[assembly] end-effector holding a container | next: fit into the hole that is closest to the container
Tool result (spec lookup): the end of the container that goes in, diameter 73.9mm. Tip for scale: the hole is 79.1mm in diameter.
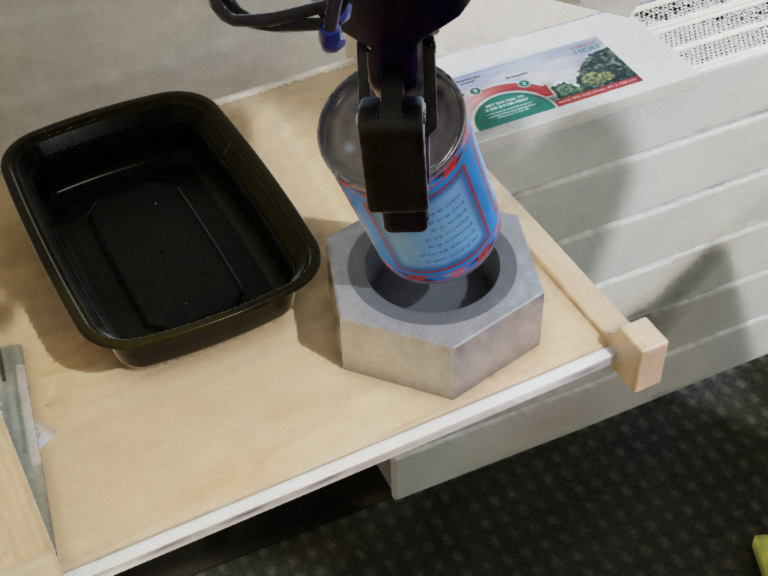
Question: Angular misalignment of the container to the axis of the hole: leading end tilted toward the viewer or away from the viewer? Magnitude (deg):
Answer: away, 21°
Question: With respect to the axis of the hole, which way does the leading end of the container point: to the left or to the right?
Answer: right
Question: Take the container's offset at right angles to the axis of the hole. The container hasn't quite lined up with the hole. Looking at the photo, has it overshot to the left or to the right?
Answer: It has overshot to the right.
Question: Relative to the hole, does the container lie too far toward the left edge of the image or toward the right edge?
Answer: It lies too far toward the right edge.
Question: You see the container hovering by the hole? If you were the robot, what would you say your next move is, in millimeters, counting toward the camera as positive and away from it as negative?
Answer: +4.1 mm
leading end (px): (437, 225)
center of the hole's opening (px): (432, 264)
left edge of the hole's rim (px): (364, 263)
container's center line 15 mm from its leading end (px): (431, 213)
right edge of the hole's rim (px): (500, 264)
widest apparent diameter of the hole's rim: 136 px
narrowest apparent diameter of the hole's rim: 93 px
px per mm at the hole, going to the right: 1.7
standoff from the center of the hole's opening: 0.0261 m
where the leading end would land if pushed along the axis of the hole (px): (436, 259)
